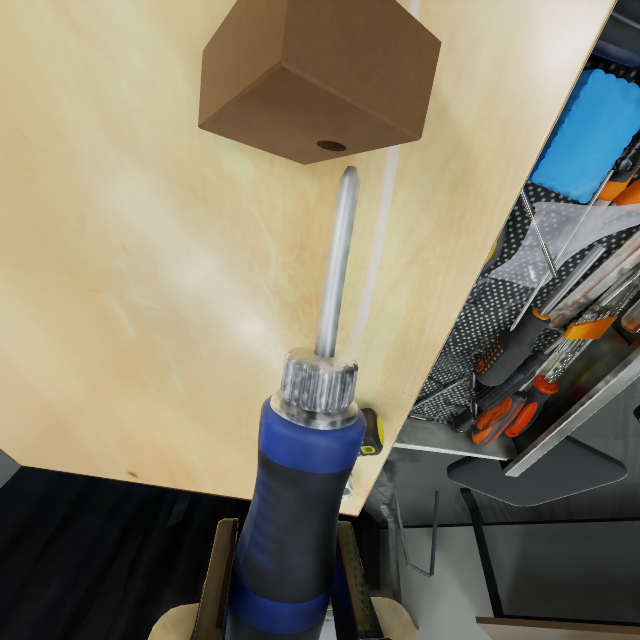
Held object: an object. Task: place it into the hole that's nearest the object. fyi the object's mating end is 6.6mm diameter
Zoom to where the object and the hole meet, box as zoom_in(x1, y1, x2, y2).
zoom_in(290, 80, 470, 260)
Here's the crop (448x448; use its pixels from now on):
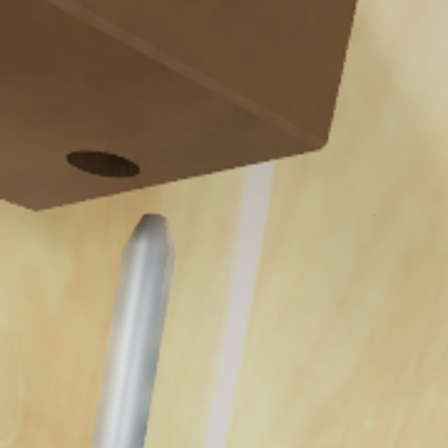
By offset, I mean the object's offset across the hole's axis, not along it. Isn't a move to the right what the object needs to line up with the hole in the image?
No
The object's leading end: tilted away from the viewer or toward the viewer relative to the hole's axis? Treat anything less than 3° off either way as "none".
Away
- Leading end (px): (155, 218)
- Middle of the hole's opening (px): (103, 164)
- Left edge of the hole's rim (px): (66, 158)
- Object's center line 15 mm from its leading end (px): (132, 347)
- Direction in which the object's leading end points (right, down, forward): [0.17, -0.98, -0.14]
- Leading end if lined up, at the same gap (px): (96, 208)
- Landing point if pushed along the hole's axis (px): (162, 174)
